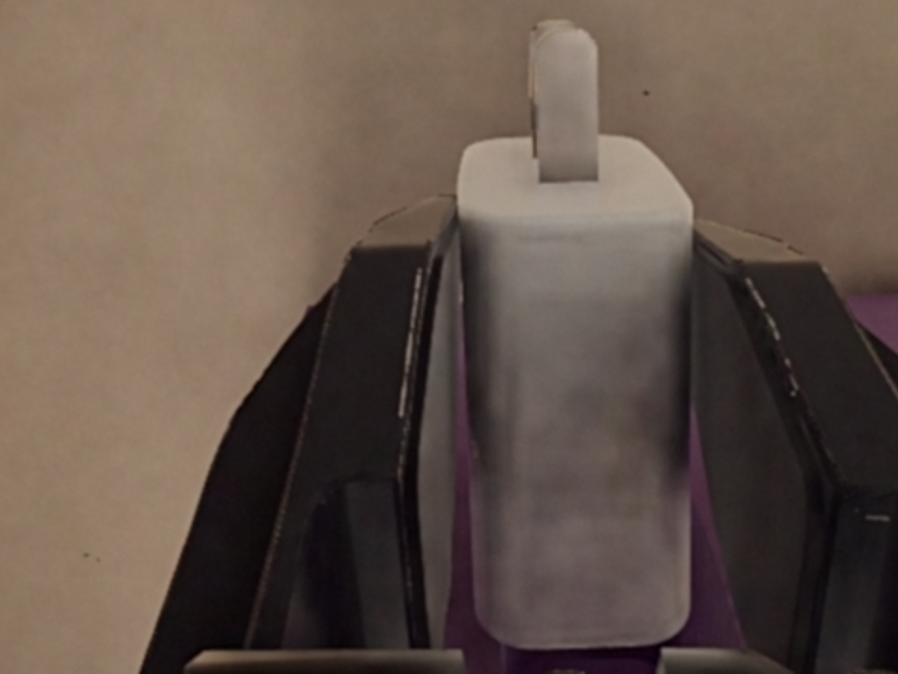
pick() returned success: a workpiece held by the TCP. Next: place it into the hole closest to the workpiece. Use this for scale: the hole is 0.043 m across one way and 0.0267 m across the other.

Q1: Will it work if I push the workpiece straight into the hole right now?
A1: Not yet. Swing the workpiece's rear end 4° nearer to the camera, pivoting on its leading end. Shift the workpiece 4.5 mm to the right. Then push it straight in.

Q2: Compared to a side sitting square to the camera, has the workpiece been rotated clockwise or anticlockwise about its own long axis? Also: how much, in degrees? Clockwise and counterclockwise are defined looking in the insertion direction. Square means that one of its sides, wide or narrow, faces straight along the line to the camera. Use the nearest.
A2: Anticlockwise, 5°

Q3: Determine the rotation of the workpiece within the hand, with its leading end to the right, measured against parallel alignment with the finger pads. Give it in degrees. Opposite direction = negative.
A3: 0

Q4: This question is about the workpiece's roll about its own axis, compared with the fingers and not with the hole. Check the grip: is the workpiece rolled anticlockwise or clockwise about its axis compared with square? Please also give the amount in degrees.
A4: Anticlockwise, 2°

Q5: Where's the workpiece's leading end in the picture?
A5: (570, 532)

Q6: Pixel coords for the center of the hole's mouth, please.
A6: (607, 565)

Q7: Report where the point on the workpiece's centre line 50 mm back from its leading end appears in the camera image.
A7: (561, 123)

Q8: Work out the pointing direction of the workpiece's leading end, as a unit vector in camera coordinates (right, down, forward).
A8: [0.03, 0.98, 0.18]

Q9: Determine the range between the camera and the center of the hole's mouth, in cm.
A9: 12.7 cm

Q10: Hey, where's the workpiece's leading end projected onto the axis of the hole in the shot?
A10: (607, 533)

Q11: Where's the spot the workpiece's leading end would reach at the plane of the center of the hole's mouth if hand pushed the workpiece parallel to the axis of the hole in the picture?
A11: (570, 564)

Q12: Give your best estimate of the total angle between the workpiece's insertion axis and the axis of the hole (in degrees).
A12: 4°
